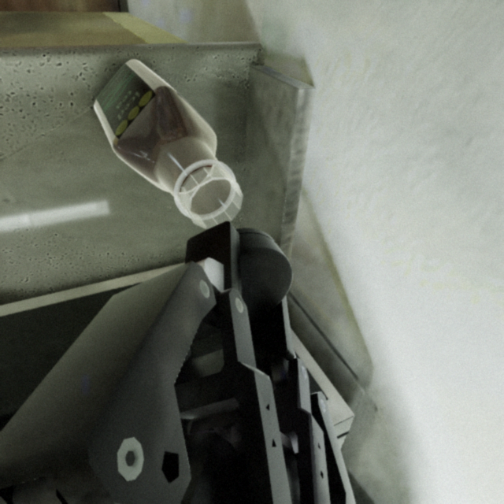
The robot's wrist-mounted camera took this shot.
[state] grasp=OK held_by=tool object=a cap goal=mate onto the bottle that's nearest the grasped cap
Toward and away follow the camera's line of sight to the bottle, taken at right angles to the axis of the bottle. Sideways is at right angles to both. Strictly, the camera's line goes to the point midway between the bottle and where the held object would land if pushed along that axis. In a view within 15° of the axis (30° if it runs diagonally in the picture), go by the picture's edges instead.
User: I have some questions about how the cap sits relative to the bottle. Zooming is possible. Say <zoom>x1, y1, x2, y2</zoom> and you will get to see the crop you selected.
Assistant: <zoom>110, 100, 350, 340</zoom>
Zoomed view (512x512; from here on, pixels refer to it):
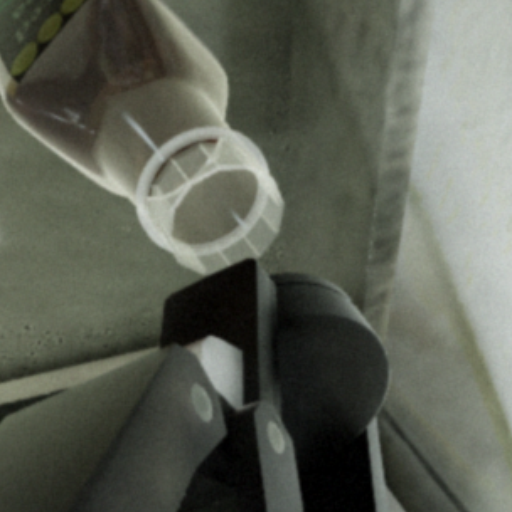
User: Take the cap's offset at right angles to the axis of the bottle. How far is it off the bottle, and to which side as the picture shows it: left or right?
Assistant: 10 mm to the left
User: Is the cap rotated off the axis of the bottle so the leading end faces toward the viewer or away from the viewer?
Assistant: Away
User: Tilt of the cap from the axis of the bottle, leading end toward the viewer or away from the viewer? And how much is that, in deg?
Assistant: 6 degrees away
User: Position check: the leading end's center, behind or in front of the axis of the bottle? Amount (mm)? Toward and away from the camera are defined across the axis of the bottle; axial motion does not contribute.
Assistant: 6 mm in front
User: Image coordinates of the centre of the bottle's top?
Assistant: (226, 221)
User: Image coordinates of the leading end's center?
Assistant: (272, 350)
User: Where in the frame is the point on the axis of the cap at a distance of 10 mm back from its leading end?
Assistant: (288, 377)
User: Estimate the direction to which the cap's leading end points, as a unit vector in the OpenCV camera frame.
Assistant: [-0.34, -0.53, 0.78]
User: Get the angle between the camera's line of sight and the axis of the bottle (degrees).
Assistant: 36
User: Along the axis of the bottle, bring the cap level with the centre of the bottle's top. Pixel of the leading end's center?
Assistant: (187, 229)
